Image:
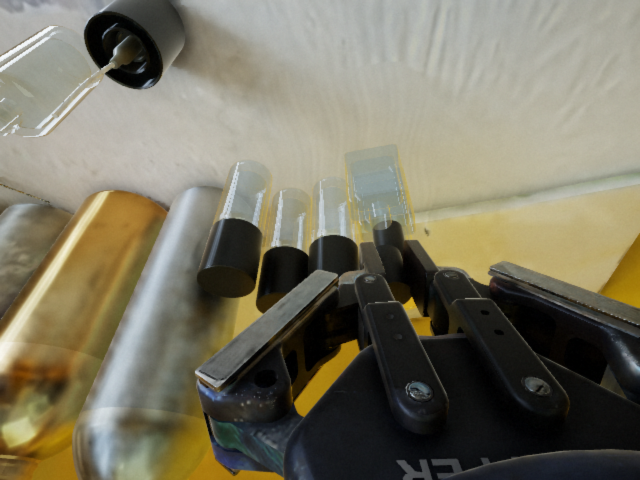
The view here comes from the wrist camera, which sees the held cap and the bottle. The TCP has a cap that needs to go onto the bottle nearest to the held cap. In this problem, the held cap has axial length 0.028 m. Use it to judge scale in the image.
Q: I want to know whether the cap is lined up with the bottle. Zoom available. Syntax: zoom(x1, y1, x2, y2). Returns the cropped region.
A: zoom(310, 200, 450, 340)
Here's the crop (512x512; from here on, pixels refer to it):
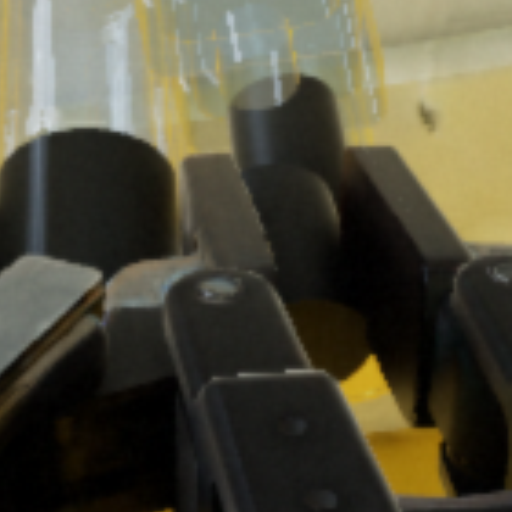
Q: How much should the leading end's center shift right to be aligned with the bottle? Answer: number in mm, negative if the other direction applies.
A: 1.4
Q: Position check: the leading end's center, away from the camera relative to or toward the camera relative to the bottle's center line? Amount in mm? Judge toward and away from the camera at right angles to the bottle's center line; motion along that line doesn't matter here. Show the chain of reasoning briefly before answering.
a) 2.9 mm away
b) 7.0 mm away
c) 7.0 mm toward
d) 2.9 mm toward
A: Leading end at [268, 212], bottle at [259, 83]
Gap along the axis ≈ 20.1 mm
Pushed straight on, it lands at [254, 113]
Its miss has a component of 29.5 px away from the camera
Scale that way ≈ 4.22 px/mm
Offset = 29.5 / 4.22 = 7.0 mm
=> b
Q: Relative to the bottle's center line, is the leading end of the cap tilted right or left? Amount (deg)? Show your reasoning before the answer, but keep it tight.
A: Leading end at [268, 212]
20 mm back along its center line: [293, 309]
If it were straight, that would be at [284, 326]
The difference has a component of 11.1 px right
At about 7.32 px/mm, that's 11.1 / 7.32 = 1.5 mm
Its tail end leans asin(1.5 / 20) = 4° that way, so its leading end points left
=> 4° left
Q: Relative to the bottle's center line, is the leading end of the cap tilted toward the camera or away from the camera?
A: away
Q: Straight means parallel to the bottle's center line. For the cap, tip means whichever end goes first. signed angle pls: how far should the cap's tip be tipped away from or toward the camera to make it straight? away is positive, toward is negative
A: -10°
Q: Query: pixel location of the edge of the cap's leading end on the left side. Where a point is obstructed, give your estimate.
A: [205, 224]
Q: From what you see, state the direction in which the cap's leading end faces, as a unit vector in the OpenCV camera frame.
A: [-0.02, -0.62, 0.78]
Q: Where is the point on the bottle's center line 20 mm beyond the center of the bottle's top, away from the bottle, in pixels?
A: [273, 182]
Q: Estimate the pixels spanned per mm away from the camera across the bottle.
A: 4.3
